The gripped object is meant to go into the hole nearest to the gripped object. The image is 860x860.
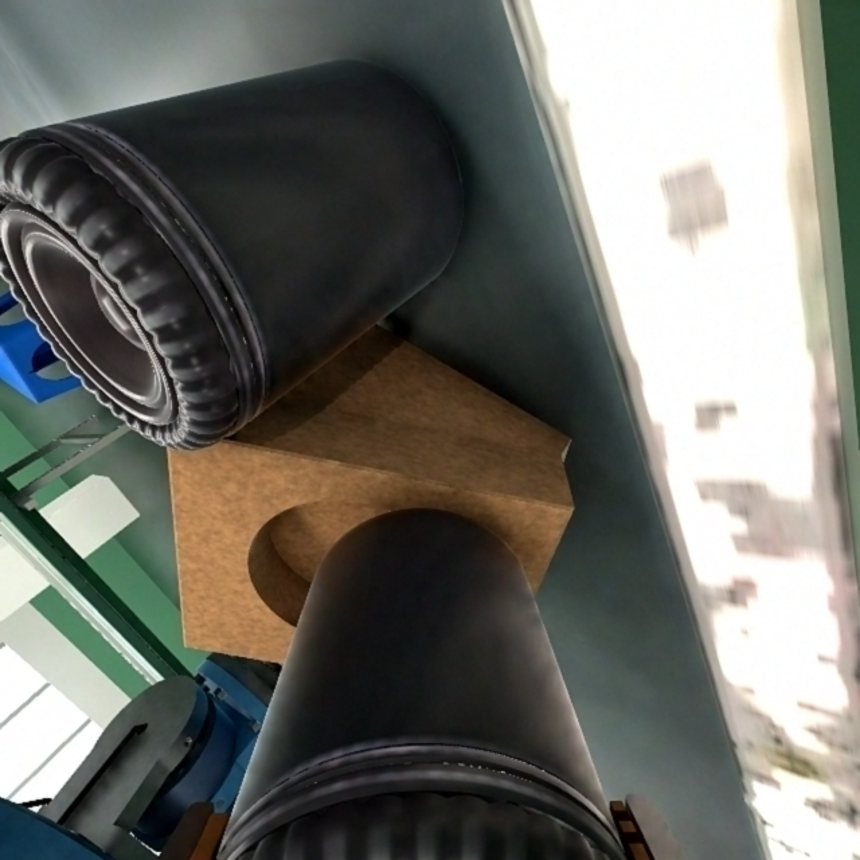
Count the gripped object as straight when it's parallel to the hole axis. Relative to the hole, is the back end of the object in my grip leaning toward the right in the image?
Yes
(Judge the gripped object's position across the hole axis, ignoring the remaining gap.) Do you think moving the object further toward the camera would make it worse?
Yes
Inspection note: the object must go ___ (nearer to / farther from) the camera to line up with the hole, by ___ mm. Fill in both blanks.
Farther from, 7 mm
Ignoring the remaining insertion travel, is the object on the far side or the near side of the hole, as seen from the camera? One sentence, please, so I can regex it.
It is on the near side.
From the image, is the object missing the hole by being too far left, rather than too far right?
No
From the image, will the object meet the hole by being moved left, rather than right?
Yes
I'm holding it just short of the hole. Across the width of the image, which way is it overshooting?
To the right.
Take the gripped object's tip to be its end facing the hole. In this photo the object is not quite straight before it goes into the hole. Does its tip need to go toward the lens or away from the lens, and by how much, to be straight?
Toward the lens, 14°
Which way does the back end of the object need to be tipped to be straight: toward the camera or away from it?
The back end needs to be tipped away from the camera.
